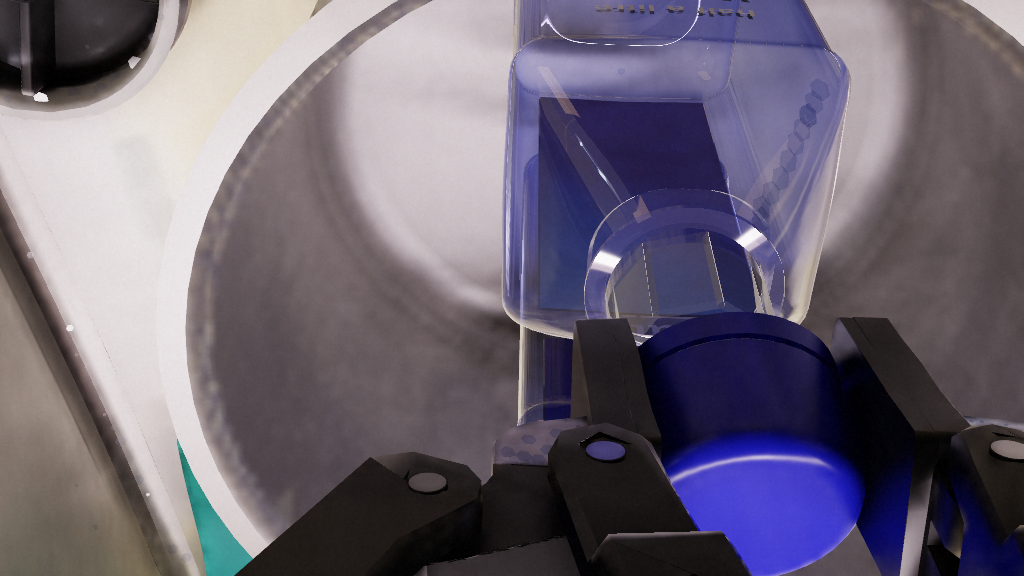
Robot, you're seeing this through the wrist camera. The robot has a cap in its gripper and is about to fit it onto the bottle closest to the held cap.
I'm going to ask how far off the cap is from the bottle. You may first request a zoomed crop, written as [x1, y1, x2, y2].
[530, 176, 930, 576]
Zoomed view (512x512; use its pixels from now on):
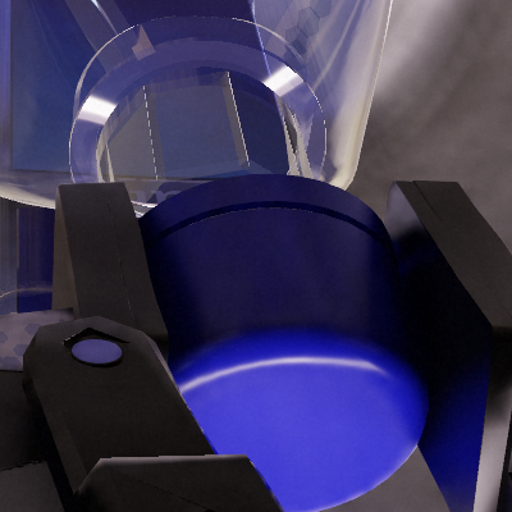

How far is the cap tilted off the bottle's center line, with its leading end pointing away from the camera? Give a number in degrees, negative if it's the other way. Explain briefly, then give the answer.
If it were straight, the cap would be seen about 38° from end-on
It's seen about 49° from end-on
Its tail end leans 49 - 38 = 11° further from the camera, so its leading end points nearer to the camera
So: -11

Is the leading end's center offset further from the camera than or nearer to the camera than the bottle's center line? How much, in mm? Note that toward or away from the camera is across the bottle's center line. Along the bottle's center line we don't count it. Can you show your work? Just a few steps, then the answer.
Leading end at (248, 276), bottle at (216, 253)
Gap along the axis ≈ 5.2 mm
Pushed straight on, it lands at (243, 248)
Its miss has a component of 0.3 px nearer to the camera
Scale that way ≈ 7.06 px/mm
Offset = 0.3 / 7.06 = 0.0 mm
So: 0.0 mm

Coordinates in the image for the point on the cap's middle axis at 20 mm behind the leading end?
(275, 423)

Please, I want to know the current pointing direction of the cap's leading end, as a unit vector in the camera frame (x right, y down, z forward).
[-0.01, -0.68, 0.73]

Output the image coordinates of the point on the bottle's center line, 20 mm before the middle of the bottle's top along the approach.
(237, 370)
